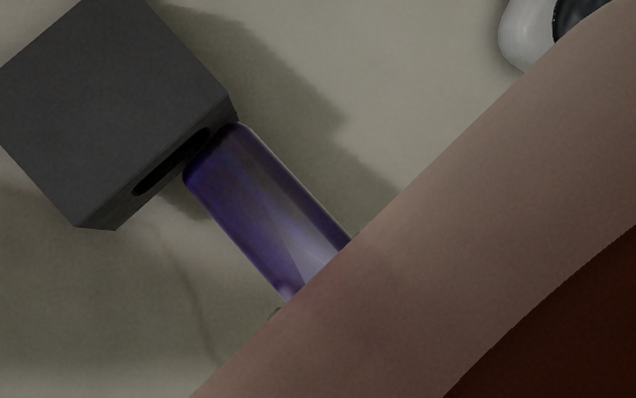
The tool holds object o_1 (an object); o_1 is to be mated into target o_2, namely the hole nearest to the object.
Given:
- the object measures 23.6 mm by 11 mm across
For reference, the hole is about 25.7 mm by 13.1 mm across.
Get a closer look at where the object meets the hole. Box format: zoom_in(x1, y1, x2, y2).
zoom_in(60, 30, 340, 310)
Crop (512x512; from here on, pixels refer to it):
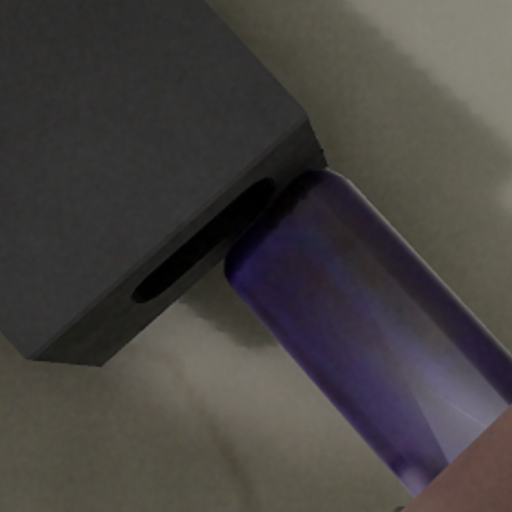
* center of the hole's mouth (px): [205, 240]
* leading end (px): [270, 212]
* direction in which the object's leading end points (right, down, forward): [-0.66, -0.71, 0.22]
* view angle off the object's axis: 66.6°
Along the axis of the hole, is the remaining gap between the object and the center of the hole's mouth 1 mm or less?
yes
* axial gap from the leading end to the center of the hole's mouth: 0.8 mm
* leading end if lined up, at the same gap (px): [208, 244]
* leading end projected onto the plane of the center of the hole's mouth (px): [267, 208]
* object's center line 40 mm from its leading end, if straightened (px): [450, 409]
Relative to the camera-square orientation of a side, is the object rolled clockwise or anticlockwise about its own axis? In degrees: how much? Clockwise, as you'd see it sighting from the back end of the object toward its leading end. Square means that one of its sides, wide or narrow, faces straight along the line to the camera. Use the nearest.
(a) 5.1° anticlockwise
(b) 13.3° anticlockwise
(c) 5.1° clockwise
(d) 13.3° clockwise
b
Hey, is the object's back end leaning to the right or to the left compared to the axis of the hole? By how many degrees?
left, 0.8°
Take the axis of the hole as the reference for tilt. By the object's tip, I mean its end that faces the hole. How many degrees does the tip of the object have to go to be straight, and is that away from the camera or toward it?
10.8°, toward the camera
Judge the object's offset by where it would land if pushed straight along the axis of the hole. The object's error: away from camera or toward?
Away from the camera.
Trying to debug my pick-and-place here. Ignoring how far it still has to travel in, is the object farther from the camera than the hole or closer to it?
Farther
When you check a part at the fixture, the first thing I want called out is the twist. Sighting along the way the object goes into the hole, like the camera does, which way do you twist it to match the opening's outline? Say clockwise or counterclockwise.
clockwise
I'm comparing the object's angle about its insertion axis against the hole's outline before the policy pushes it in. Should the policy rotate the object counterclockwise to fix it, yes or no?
No.
